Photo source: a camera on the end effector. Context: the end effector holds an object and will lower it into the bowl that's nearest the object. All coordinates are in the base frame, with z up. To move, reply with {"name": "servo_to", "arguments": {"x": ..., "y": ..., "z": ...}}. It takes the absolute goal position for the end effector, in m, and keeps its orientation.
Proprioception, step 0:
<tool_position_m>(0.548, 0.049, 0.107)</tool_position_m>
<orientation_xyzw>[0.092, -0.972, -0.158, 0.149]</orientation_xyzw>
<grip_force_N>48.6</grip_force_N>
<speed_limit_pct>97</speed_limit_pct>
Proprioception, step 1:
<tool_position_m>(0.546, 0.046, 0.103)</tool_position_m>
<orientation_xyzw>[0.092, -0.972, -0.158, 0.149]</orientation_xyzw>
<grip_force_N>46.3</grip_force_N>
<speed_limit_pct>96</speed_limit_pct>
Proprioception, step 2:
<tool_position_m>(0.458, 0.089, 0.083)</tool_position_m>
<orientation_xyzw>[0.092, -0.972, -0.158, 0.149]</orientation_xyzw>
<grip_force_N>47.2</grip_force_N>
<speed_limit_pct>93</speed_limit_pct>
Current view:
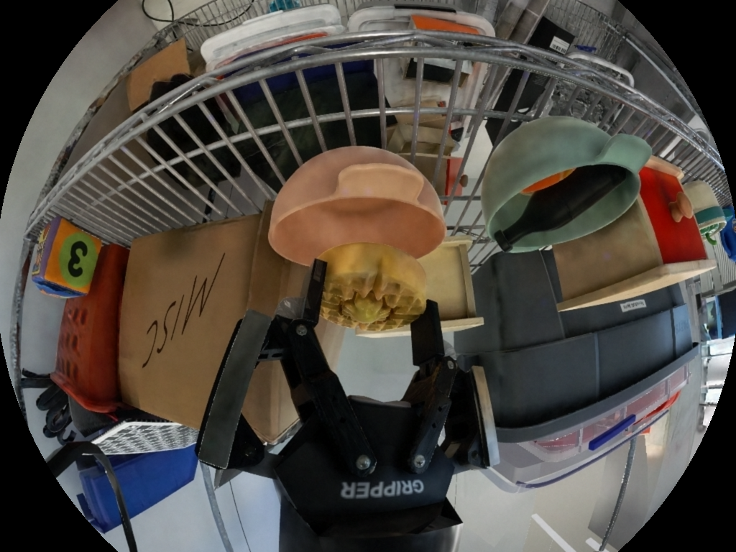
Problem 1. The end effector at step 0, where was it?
(0.548, 0.049, 0.107)

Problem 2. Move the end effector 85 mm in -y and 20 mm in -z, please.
{"name": "servo_to", "arguments": {"x": 0.458, "y": 0.004, "z": 0.063}}
